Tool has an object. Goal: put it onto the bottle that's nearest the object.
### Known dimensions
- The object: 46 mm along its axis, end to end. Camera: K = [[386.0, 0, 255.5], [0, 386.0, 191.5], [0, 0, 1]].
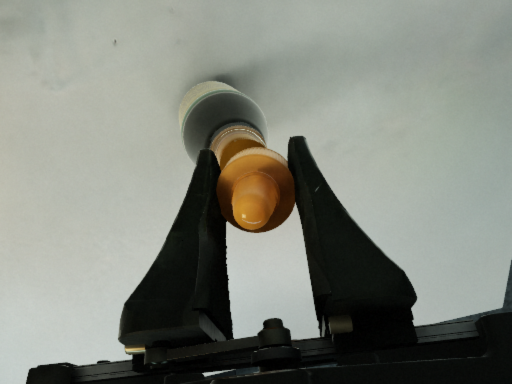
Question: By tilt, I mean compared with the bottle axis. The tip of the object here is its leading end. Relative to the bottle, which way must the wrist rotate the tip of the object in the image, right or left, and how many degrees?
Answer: Left, 15 degrees
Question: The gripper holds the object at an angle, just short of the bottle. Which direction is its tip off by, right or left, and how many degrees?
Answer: Right, 15 degrees
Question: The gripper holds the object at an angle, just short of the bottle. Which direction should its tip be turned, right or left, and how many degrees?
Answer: Left, 15 degrees
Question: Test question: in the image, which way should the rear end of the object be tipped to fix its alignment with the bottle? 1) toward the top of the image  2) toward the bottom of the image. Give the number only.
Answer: 2
